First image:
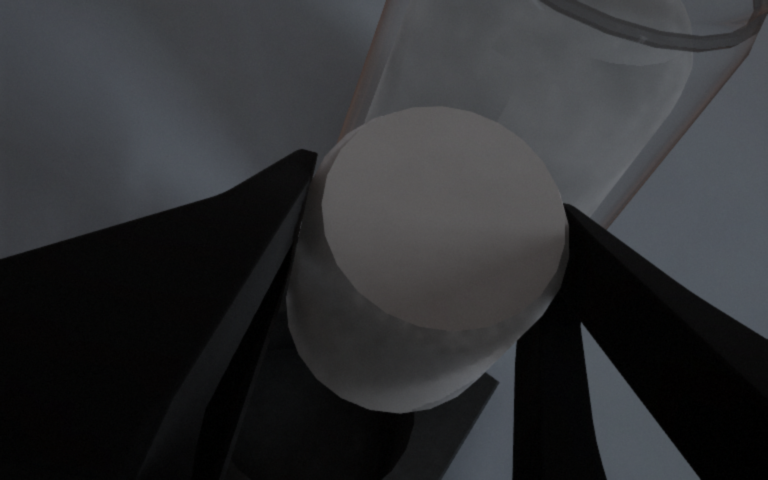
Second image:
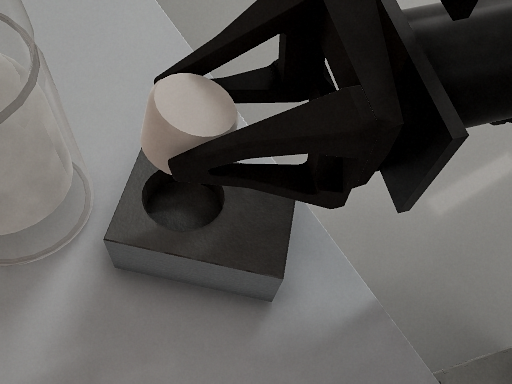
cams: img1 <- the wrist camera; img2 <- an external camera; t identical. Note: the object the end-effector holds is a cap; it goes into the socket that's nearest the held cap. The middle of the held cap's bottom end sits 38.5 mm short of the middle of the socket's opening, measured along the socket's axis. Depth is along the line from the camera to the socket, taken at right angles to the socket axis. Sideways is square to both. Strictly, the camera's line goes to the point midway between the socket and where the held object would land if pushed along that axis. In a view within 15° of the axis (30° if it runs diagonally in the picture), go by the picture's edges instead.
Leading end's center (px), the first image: (398, 299)
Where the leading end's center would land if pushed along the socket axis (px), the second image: (183, 188)

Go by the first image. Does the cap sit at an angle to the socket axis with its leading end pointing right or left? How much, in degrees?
0.9 degrees right
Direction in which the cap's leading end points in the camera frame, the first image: [-0.19, 0.46, 0.87]
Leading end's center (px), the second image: (182, 144)
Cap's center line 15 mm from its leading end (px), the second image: (189, 124)
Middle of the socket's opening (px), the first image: (317, 396)
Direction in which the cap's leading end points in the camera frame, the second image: [-0.35, 0.47, 0.81]

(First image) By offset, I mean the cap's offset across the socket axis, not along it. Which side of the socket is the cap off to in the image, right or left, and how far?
Right, 5 mm

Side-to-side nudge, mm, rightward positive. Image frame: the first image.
-5 mm
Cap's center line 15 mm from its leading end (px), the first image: (420, 259)

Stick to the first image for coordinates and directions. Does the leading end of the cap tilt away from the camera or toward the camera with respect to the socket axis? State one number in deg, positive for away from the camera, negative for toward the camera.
+13.6

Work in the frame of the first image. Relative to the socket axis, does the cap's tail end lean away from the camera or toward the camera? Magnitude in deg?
13.6 degrees toward
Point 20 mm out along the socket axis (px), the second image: (182, 174)
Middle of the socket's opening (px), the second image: (183, 195)
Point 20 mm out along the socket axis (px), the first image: (343, 345)
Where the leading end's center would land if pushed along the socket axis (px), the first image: (338, 406)
